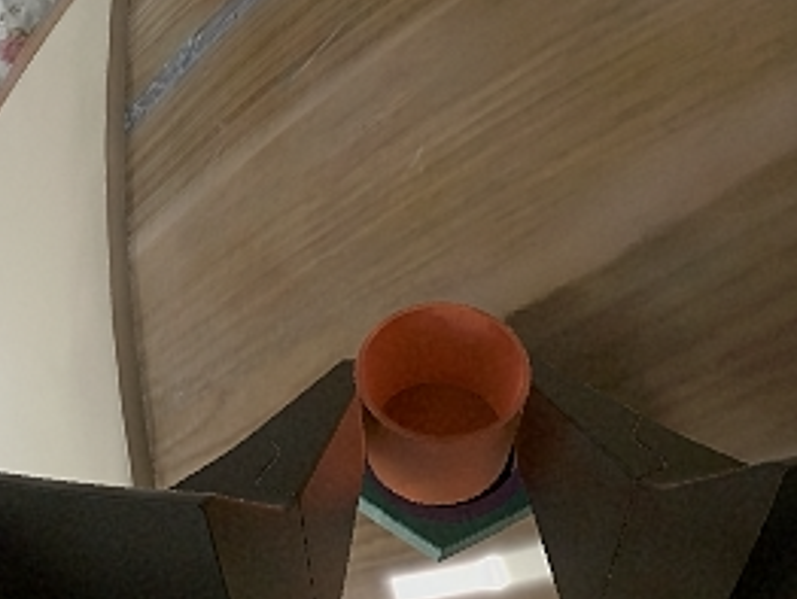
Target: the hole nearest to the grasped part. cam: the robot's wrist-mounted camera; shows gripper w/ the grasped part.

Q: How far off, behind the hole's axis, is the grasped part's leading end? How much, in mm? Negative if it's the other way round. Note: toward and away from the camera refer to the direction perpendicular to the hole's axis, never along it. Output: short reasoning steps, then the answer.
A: Leading end at [437, 441], hole at [448, 432]
Gap along the axis ≈ 7.1 mm
Pushed straight in, it lands at [436, 451]
Its miss has a component of 19.4 px toward the viewer
Scale that way ≈ 4.53 px/mm
Offset = 19.4 / 4.53 = 4.3 mm
So: -4.3
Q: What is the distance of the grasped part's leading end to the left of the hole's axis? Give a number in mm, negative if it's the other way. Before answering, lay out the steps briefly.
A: Leading end at [437, 441], hole at [448, 432]
Gap along the axis ≈ 7.1 mm
Pushed straight in, it lands at [436, 451]
Its miss has a component of 10.1 px to the left
Scale that way ≈ 4.8 px/mm
Offset = 10.1 / 4.8 = 2.1 mm
So: +2.1
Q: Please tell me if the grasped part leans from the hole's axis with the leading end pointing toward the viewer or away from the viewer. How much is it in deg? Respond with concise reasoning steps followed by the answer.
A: If it were straight, the grasped part would be seen about 18° from end-on
It's seen about 29° from end-on
Its rear end leans 29 - 18 = 11° away from the viewer, so its leading end points toward the viewer
So: Toward, 11 degrees
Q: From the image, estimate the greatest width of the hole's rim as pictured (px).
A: 151 px
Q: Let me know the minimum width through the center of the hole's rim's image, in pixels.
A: 142 px
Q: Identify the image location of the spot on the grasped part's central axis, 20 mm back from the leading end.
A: [441, 383]
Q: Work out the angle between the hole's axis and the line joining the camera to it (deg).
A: 18 degrees
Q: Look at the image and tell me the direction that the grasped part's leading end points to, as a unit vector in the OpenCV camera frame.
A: [0.03, 0.70, 0.71]
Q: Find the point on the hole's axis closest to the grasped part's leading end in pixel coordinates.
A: [449, 421]
